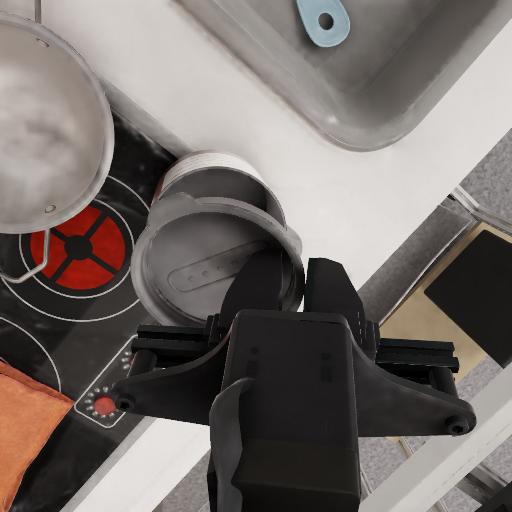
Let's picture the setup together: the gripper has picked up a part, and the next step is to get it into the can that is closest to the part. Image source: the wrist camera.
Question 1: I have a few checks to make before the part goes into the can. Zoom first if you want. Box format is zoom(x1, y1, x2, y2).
zoom(50, 100, 320, 370)
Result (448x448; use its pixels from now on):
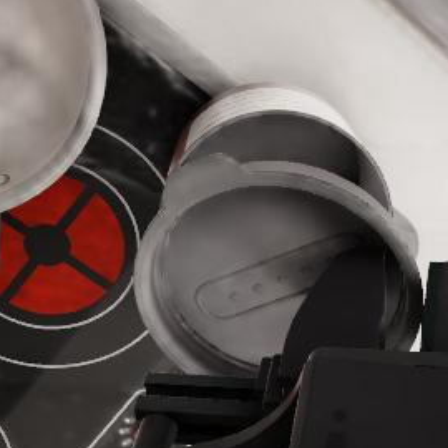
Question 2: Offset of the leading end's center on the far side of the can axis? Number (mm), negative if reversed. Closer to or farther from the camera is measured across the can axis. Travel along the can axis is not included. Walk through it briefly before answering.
Leading end at [283, 275], can at [277, 226]
Gap along the axis ≈ 39.6 mm
Pushed straight in, it lands at [274, 224]
Its miss has a component of 1.8 px nearer to the camera
Scale that way ≈ 3.42 px/mm
Offset = 1.8 / 3.42 = 0.5 mm
So: -0.5
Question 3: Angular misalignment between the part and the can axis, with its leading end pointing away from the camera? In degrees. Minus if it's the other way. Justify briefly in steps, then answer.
Leading end at [283, 275]
10 mm back along its center line: [277, 301]
If it were straight, that would be at [286, 291]
The difference has a component of 8.6 px further from the camera
At about 4.1 px/mm, that's 8.6 / 4.1 = 2.1 mm
Its tail end leans asin(2.1 / 10) = 12° that way, so its leading end points nearer to the camera
So: -12
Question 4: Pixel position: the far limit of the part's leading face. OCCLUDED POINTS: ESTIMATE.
[308, 374]
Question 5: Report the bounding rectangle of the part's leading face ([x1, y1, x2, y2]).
[154, 159, 414, 374]
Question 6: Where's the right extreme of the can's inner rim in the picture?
[388, 206]
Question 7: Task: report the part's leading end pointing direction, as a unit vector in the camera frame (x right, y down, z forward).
[0.09, -0.56, 0.82]
